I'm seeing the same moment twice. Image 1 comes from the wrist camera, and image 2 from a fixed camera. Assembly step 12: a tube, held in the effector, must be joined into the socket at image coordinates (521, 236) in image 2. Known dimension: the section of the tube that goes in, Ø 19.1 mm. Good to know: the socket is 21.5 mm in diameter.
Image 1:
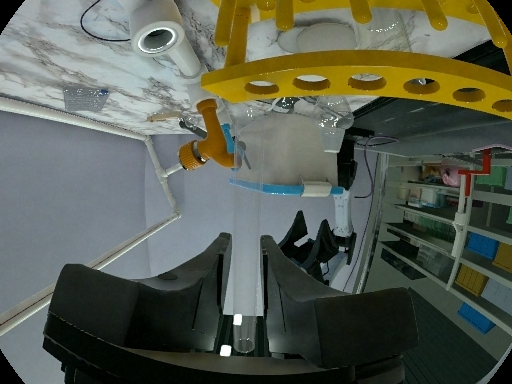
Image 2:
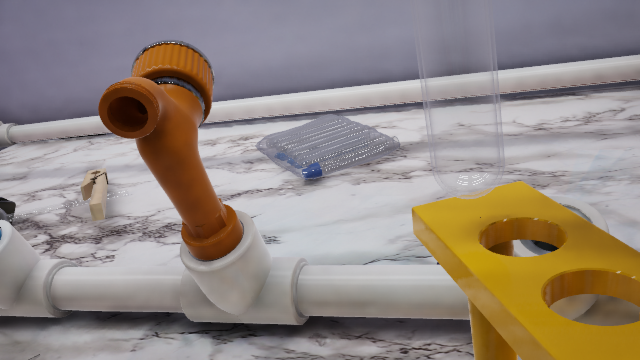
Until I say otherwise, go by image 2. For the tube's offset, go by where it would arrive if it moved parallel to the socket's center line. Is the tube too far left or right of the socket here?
left
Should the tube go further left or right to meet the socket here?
right
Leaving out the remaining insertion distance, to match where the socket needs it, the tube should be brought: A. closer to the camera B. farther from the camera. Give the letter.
A
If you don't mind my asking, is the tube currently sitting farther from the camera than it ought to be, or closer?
farther
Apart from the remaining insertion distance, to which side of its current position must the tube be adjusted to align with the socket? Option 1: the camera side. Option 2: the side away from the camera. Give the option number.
1
